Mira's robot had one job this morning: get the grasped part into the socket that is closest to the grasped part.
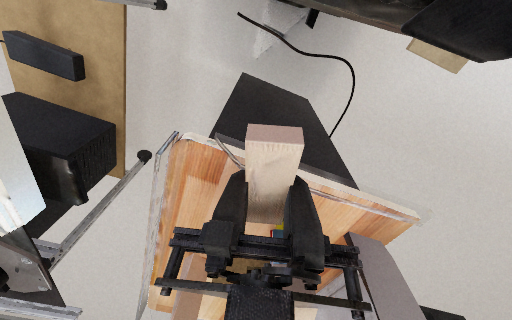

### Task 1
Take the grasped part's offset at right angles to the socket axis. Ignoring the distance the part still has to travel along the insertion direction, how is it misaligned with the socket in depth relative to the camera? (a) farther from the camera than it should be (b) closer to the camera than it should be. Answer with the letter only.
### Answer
a

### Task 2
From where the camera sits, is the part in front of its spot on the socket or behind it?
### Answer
behind
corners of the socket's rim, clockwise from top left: (246, 266), (274, 267), (275, 285), (245, 283)
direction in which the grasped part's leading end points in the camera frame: [-0.02, 0.68, 0.73]
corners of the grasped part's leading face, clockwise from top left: (248, 206), (281, 209), (281, 225), (246, 222)

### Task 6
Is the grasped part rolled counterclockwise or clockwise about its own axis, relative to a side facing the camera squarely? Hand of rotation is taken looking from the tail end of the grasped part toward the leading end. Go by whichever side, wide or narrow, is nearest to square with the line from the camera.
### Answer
counterclockwise

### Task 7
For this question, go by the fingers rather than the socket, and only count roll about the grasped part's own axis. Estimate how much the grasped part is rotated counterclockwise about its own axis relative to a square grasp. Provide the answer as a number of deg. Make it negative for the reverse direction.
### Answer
1
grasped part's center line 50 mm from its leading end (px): (268, 180)
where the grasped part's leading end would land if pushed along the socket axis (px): (260, 254)
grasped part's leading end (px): (264, 215)
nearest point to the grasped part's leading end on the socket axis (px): (264, 241)
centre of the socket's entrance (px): (260, 275)
